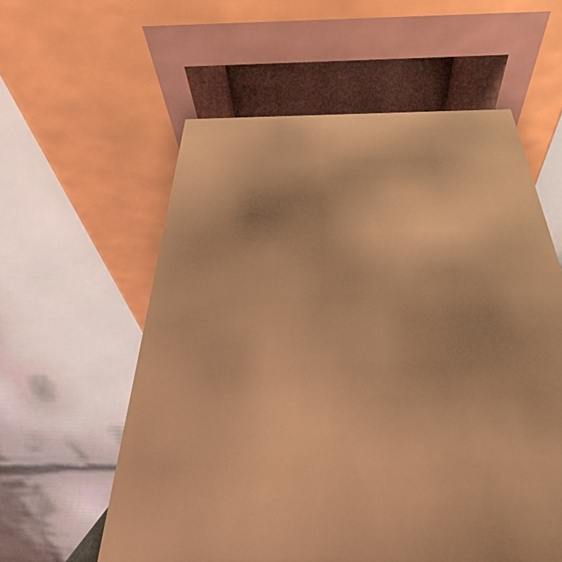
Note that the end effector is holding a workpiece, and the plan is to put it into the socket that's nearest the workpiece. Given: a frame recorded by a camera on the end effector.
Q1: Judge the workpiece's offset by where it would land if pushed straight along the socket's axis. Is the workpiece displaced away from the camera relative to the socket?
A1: Yes
